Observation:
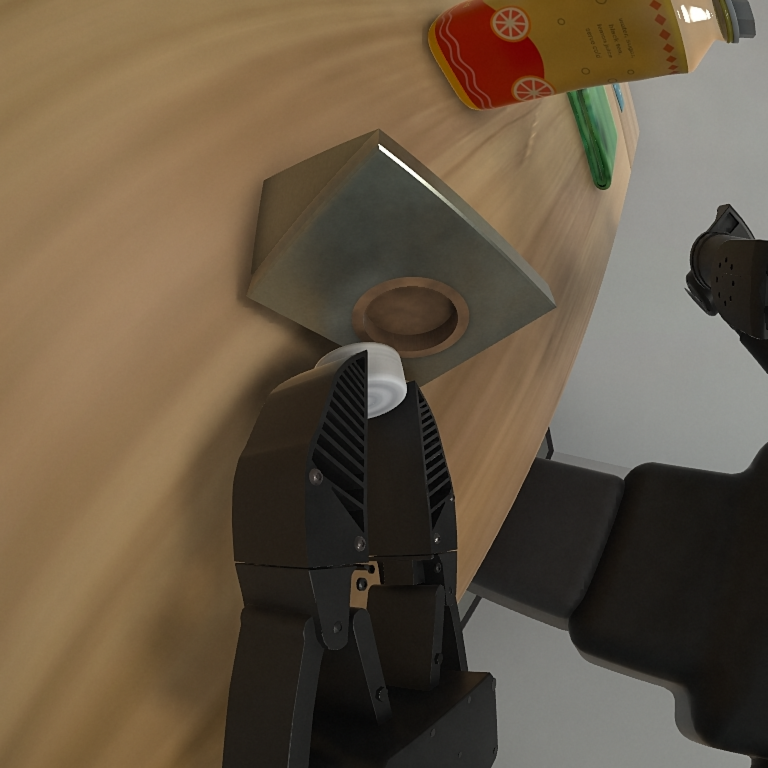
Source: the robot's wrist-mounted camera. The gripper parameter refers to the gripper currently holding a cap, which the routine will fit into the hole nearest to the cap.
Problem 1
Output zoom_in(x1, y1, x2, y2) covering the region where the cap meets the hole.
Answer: zoom_in(210, 200, 480, 470)
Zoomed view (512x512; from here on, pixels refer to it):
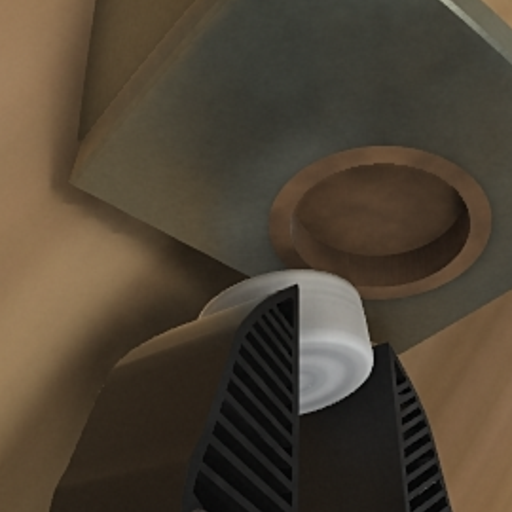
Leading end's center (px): x=279, y=319
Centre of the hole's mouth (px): x=380, y=230
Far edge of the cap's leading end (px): x=281, y=360
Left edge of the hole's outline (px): x=290, y=230
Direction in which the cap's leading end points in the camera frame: [-0.22, -0.85, 0.48]
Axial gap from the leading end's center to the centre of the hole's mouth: 8 mm
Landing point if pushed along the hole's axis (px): x=280, y=285

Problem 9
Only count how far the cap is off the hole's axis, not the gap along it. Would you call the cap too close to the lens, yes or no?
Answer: No

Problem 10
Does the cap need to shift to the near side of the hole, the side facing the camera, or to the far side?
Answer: near

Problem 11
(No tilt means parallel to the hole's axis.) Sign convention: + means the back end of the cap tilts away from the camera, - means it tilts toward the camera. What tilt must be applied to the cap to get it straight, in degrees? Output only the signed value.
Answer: -4

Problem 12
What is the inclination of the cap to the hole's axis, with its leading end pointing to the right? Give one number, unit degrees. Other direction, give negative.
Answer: -13

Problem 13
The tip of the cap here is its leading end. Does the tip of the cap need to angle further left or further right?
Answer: Further right
